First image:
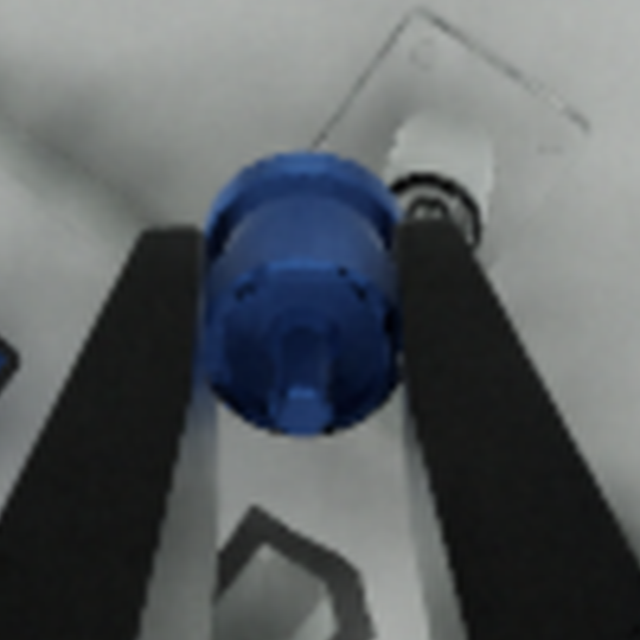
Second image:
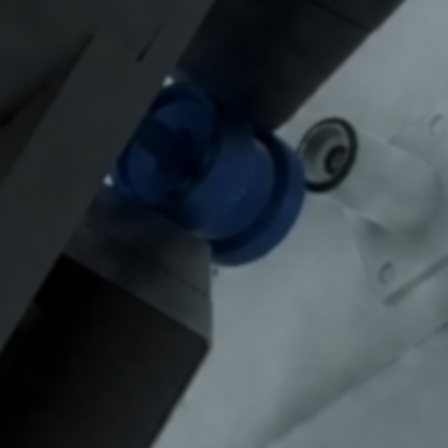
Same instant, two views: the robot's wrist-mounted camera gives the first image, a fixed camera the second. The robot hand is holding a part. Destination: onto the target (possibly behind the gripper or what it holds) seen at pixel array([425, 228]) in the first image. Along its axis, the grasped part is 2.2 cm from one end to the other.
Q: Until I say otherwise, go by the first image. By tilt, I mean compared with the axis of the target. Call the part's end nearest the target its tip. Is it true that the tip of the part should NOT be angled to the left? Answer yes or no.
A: yes
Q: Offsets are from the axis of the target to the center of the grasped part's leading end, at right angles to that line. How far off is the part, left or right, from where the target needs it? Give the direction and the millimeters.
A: 8.0 mm left
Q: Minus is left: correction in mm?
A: 8.0 mm
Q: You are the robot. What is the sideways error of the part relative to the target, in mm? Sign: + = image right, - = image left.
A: -8.0 mm
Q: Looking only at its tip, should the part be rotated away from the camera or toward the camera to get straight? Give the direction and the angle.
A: Away from the camera, 4°
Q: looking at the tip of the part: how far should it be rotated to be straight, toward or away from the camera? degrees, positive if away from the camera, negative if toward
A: +4°
